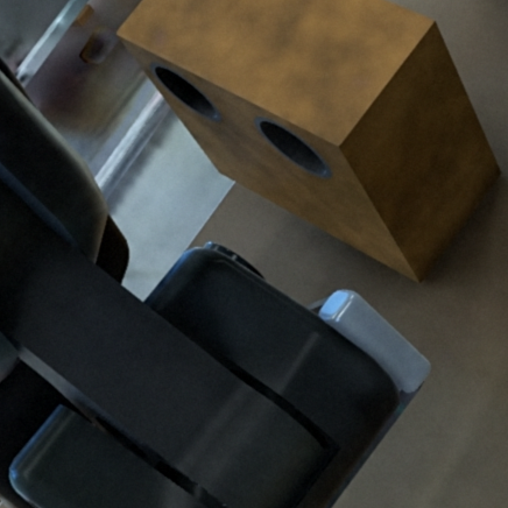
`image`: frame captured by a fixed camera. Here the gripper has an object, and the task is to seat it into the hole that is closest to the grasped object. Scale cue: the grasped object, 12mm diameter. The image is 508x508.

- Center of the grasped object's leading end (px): x=238, y=265
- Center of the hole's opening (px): x=292, y=147
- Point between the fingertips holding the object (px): x=130, y=491
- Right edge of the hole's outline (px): x=325, y=173
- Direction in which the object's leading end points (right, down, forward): [0.57, -0.78, 0.27]
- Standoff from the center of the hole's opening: 22 mm
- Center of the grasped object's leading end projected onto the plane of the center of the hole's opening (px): x=320, y=156

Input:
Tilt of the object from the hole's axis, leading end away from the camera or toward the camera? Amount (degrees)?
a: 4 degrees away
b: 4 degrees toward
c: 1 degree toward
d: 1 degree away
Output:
a

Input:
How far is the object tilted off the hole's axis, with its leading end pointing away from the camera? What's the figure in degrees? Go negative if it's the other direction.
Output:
+4

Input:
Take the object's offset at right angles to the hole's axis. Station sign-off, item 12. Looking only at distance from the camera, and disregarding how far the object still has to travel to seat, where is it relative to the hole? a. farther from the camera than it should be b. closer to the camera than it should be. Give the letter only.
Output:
b

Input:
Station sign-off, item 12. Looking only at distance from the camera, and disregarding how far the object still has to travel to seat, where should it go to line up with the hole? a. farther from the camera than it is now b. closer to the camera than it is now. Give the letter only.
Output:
a

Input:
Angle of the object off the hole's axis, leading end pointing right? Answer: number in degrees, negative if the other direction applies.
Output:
-1

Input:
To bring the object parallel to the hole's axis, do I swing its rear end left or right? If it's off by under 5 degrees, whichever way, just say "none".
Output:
none
